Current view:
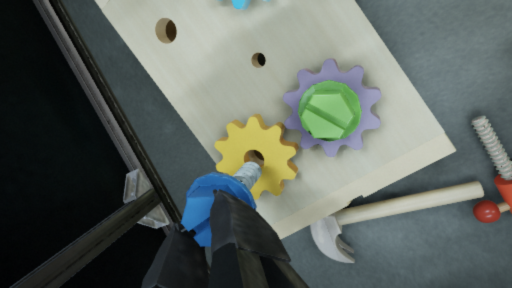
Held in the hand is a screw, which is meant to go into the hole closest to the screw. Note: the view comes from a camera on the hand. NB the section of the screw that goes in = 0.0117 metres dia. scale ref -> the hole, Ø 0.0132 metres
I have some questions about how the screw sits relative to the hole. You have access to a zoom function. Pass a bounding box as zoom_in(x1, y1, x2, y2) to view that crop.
zoom_in(210, 120, 310, 220)
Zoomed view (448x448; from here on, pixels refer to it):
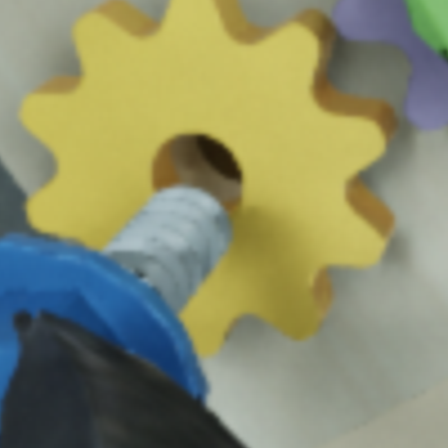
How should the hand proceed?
Move the screw 5.3 mm to the left and 0.6 mm toward the bottom of the picture. Then guide it straight in.
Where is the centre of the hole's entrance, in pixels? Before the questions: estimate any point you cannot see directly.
[196, 179]
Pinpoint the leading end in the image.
[195, 224]
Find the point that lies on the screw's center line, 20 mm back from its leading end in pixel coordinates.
[139, 290]
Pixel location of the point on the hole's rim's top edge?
[196, 133]
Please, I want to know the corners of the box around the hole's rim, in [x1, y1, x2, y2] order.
[150, 133, 242, 224]
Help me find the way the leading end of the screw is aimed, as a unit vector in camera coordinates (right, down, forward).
[0.31, -0.31, 0.90]
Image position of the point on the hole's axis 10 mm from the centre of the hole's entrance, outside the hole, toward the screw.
[172, 205]
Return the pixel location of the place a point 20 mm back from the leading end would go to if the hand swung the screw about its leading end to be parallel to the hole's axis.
[140, 289]
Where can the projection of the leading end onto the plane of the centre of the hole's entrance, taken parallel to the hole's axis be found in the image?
[233, 179]
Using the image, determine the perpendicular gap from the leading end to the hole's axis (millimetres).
5.3 mm
